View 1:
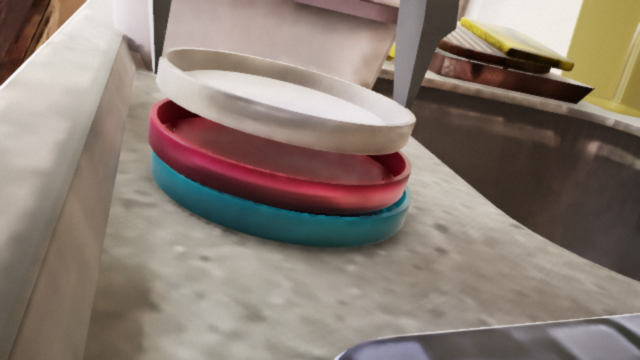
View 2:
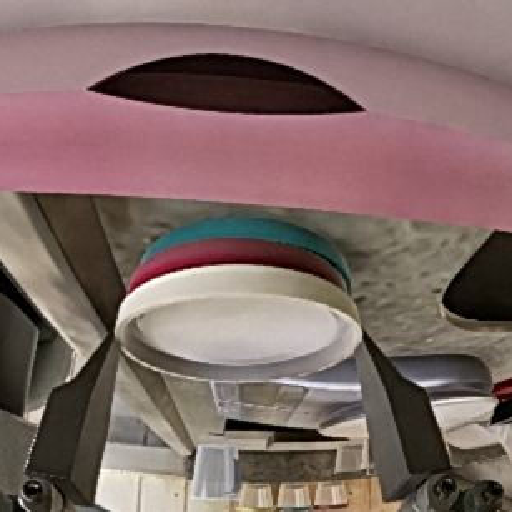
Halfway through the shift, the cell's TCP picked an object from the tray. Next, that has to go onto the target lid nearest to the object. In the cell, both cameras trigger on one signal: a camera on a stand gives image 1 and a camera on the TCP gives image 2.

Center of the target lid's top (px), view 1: (284, 133)
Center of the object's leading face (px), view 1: (284, 110)
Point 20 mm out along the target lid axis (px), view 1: (298, 70)
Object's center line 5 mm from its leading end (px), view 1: (288, 95)
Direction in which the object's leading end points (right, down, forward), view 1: [-0.25, 0.92, 0.30]
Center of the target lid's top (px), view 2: (237, 320)
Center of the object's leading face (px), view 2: (238, 326)
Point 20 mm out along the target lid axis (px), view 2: (235, 373)
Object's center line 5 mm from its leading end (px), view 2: (238, 339)
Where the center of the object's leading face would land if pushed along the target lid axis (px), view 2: (239, 311)
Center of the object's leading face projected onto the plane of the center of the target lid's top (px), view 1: (280, 126)
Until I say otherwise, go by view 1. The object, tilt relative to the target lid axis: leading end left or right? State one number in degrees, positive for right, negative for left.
-1
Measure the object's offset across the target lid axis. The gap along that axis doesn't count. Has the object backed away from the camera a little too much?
Yes
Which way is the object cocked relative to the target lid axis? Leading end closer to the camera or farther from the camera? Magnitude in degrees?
Closer, 1°
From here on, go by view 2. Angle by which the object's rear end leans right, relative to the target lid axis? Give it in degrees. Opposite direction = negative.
1
